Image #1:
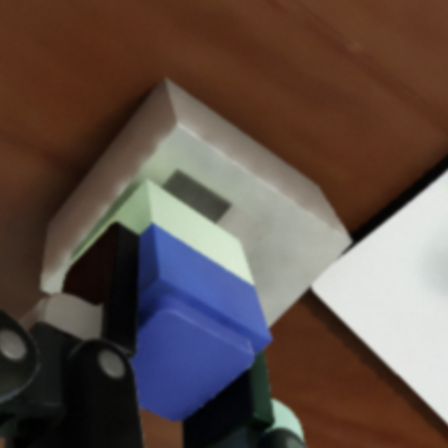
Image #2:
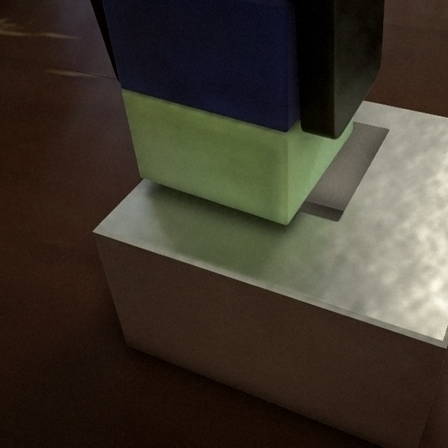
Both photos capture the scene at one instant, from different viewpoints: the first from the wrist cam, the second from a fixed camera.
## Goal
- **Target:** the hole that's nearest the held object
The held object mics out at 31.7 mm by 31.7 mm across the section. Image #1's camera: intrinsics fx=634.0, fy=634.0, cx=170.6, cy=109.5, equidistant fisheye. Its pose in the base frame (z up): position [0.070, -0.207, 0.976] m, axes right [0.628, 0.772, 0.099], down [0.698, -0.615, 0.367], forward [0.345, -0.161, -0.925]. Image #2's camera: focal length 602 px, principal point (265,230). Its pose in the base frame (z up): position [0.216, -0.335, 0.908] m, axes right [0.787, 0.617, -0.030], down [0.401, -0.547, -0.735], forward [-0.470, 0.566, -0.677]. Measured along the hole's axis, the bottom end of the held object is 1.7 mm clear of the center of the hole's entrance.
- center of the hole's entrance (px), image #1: (187,243)
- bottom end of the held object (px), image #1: (155,251)
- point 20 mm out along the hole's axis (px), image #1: (197,289)
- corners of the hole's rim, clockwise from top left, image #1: (177,168), (271,229), (196,309), (101,257)
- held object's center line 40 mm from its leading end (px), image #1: (170,358)
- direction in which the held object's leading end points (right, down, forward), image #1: [-0.10, -0.39, 0.92]
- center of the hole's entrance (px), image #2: (290,153)
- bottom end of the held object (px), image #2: (250,154)
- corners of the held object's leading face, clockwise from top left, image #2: (139,178), (221,98), (352,132), (287,226)
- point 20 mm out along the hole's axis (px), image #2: (290,63)
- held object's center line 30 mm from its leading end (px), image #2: (242,9)
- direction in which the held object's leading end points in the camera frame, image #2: [0.03, 0.72, 0.69]
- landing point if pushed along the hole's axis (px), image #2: (250,161)
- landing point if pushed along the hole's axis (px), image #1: (155,247)

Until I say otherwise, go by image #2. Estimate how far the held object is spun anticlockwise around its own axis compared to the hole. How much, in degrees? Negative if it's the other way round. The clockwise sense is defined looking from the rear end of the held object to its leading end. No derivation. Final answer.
-2.0

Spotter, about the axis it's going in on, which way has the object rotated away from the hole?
Clockwise

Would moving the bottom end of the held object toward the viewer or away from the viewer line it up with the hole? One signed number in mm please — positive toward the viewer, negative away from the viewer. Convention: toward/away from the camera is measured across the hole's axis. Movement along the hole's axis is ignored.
-2.5

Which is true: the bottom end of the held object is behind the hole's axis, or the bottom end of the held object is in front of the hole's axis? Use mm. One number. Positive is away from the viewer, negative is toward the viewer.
-2.5

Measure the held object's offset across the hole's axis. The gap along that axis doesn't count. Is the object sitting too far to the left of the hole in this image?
Yes

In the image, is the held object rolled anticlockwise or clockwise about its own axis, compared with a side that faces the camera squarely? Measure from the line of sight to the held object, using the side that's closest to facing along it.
clockwise

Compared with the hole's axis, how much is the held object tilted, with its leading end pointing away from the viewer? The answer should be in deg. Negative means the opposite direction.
1.3

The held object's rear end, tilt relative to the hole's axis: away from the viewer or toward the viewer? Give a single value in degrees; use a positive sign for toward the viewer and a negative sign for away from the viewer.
1.3
